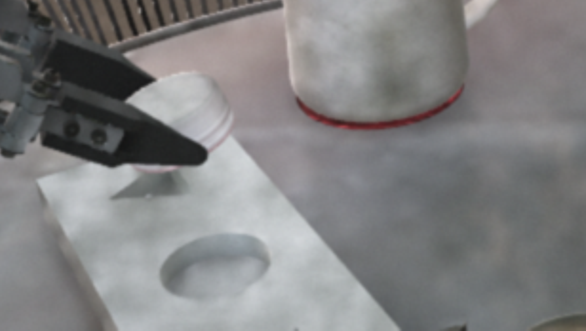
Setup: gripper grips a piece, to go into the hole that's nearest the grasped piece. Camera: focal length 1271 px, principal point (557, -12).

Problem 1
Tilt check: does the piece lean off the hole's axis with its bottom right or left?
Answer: right
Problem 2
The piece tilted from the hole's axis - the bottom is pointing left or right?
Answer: right
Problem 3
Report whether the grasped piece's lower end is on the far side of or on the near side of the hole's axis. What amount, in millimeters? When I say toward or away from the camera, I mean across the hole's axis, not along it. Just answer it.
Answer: far side, 12.1 mm
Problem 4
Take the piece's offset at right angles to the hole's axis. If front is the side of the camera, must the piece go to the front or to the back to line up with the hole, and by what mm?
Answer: To the front, 12.1 mm.
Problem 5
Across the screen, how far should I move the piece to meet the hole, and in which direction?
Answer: 4.3 mm to the right
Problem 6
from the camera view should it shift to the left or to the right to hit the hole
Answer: to the right
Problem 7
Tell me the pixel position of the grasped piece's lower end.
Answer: (182, 139)
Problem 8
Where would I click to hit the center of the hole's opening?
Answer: (215, 265)
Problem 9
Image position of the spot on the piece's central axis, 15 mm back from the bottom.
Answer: (167, 107)
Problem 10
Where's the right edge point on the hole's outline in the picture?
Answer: (271, 252)
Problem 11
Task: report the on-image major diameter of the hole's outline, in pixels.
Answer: 114 px
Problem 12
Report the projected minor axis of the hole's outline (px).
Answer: 63 px
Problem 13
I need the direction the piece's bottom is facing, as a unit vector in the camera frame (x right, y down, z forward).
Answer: [0.25, 0.85, 0.46]
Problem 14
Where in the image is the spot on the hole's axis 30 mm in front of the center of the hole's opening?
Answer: (205, 201)
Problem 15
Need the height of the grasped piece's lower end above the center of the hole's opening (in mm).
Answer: 52.5 mm
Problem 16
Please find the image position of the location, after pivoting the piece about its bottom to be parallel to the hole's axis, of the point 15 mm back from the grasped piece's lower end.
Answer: (176, 105)
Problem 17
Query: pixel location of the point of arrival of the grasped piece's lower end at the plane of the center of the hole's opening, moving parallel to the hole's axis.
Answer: (202, 250)
